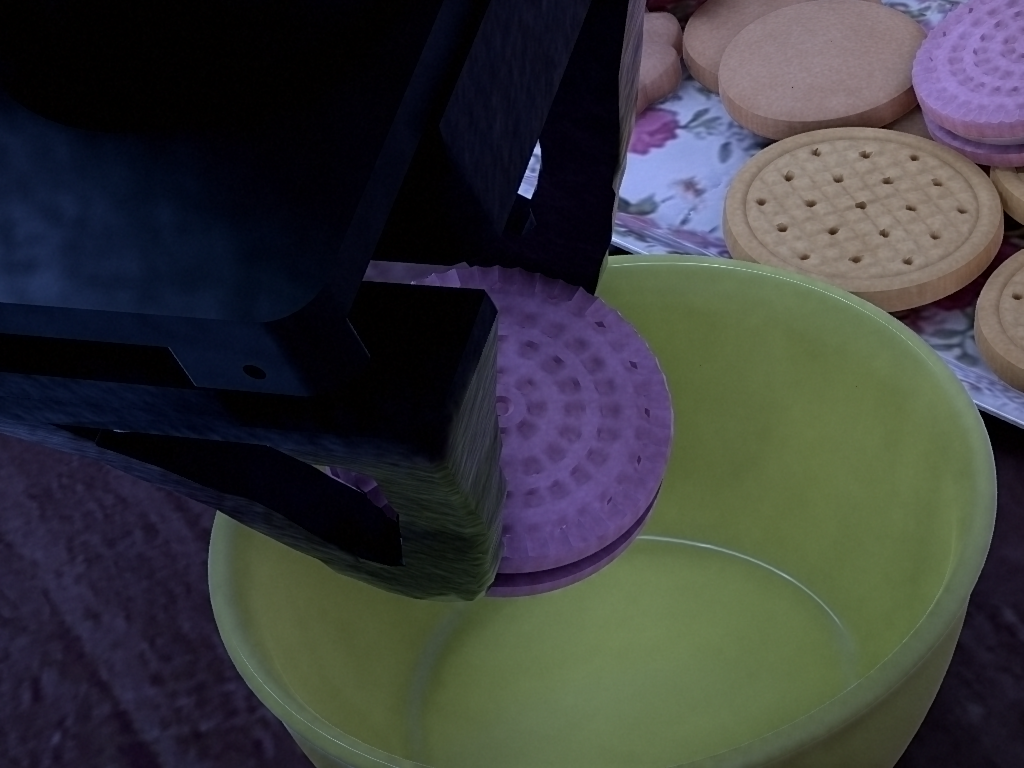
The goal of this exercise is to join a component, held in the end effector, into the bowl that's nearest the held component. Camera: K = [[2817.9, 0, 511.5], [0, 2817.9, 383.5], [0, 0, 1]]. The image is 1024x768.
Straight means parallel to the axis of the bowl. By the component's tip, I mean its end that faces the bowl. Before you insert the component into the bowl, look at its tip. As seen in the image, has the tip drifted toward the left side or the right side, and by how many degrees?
The left side, 12 degrees
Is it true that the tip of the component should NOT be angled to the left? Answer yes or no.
yes
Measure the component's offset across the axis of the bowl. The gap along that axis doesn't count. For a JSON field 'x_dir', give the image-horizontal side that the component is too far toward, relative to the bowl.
left
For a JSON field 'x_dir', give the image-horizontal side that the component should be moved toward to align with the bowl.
right
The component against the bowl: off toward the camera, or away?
toward the camera
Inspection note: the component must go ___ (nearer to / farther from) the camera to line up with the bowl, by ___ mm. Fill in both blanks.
Farther from, 13 mm
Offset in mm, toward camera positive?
13 mm
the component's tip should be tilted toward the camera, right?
yes
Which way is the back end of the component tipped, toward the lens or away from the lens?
Toward the lens
